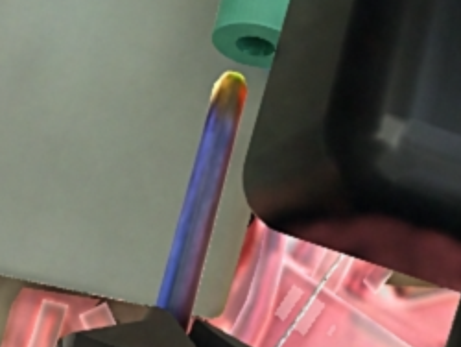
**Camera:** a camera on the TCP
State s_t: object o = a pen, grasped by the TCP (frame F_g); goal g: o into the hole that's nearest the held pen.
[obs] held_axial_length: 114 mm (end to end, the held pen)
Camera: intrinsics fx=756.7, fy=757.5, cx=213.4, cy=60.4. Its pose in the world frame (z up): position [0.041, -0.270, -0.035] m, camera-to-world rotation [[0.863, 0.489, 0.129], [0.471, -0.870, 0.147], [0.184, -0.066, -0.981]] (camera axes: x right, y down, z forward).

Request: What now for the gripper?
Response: Tilt the pen's back end 2 degrees right and 4 degrees toward the camera, pivoting on its leading end. Shift the pen 3.7 mm right and 3.8 mm toward the camera. Then guide it straight in.
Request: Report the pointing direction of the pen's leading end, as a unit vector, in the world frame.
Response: [-0.18, 0.95, -0.27]
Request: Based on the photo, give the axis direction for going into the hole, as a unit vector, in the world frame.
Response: [-0.19, 0.92, -0.35]
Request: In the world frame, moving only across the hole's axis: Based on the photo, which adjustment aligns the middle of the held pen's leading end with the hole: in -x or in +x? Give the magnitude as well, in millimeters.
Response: +x, 2.4 mm
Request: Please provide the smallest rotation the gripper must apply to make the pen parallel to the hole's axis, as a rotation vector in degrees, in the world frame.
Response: [-5, -1, 1]
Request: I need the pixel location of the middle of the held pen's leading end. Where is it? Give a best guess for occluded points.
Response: x=234, y=75
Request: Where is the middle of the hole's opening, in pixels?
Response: x=255, y=46
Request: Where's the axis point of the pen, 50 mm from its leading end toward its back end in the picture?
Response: x=182, y=274
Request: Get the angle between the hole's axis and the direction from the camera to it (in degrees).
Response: 61 degrees
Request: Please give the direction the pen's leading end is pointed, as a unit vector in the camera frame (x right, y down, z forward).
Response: [0.24, -0.89, 0.38]
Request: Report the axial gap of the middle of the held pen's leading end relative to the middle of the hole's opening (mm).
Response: 7.5 mm
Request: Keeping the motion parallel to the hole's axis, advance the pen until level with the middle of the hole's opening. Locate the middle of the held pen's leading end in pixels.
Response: x=239, y=50
